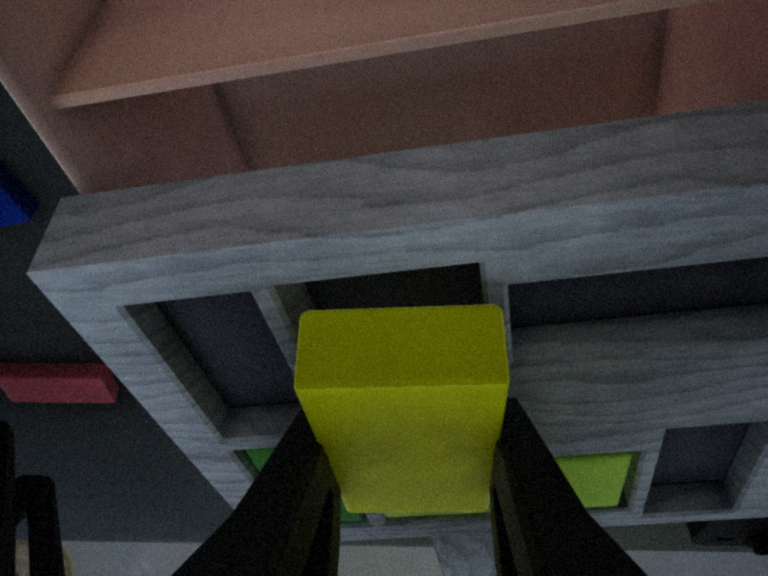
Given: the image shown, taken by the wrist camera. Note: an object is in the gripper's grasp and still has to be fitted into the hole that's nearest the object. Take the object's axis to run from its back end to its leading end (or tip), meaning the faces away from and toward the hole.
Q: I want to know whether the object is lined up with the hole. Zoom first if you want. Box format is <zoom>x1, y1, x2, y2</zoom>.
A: <zoom>250, 116, 710, 576</zoom>
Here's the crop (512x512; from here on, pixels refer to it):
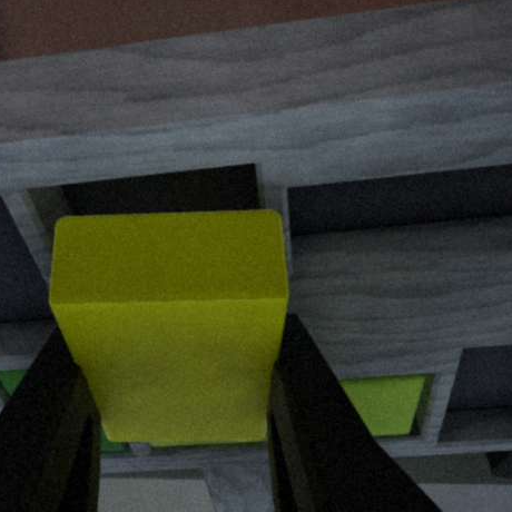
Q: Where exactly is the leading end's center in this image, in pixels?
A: [177, 307]
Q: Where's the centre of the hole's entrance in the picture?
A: [172, 299]
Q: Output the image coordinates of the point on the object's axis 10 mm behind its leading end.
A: [178, 368]
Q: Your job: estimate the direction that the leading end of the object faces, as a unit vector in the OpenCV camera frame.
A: [0.01, -0.83, 0.55]
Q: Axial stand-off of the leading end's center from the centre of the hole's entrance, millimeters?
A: 3 mm
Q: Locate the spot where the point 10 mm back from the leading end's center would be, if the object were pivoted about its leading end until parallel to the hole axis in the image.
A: [178, 365]
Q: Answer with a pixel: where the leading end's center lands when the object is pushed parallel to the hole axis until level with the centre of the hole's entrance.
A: [177, 289]
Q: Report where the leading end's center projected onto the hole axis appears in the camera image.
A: [173, 317]
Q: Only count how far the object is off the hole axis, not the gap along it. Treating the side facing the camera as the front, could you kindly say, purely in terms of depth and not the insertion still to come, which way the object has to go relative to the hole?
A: Toward the back
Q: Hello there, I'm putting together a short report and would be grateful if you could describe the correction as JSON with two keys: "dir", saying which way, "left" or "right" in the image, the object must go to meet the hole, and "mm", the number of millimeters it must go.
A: {"dir": "left", "mm": 1}
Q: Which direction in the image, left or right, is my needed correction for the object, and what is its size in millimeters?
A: Left, 1 mm
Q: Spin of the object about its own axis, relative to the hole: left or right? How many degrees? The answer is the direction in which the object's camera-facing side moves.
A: 6 deg right
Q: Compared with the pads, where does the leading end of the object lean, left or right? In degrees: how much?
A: 0 deg
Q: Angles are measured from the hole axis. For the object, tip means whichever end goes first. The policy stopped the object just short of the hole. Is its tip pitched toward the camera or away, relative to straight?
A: Its tip is pitched toward the camera.
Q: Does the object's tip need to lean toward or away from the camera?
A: It needs to lean away from the camera.
